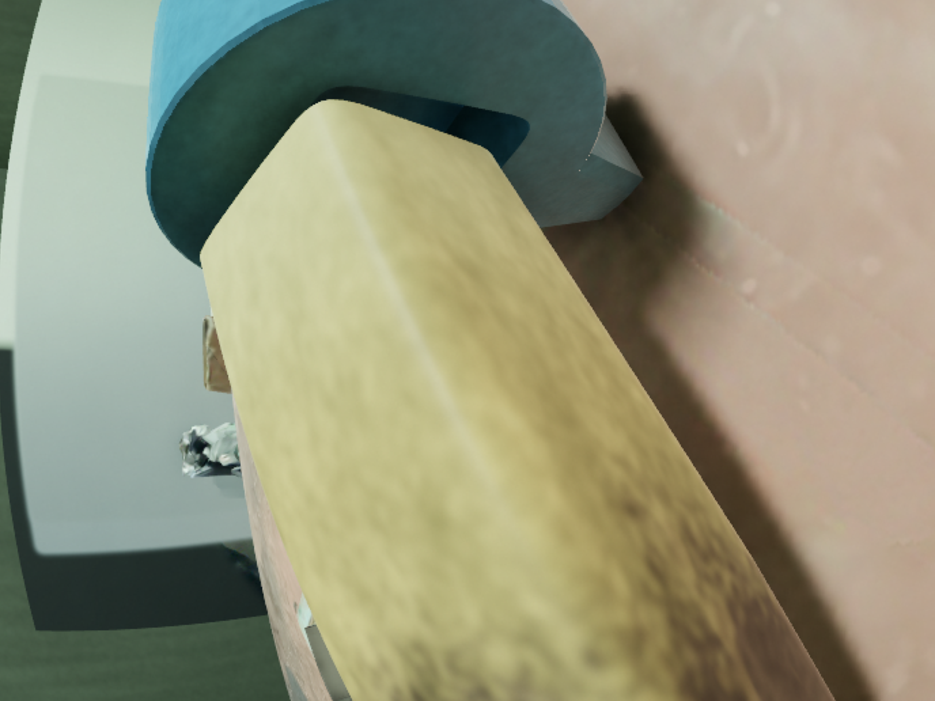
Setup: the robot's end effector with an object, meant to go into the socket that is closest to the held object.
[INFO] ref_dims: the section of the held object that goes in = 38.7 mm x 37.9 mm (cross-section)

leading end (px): (344, 194)
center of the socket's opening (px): (390, 181)
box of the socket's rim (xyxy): [249, 79, 541, 246]
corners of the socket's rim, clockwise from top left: (320, 79), (541, 119), (436, 246), (249, 241)
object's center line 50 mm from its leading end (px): (487, 503)
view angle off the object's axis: 57 degrees
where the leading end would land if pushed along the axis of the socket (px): (338, 170)

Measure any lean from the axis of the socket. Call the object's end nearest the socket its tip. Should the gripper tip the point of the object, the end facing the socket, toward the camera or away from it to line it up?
Away from it

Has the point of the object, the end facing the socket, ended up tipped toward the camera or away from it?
Toward the camera

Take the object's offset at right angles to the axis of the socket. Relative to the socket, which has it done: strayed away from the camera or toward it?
toward

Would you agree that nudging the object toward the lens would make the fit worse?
Yes

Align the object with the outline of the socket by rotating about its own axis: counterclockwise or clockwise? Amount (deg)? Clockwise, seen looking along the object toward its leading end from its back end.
counterclockwise, 16 degrees

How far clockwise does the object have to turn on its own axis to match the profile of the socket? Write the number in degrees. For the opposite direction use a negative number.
-16

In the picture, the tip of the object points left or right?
left
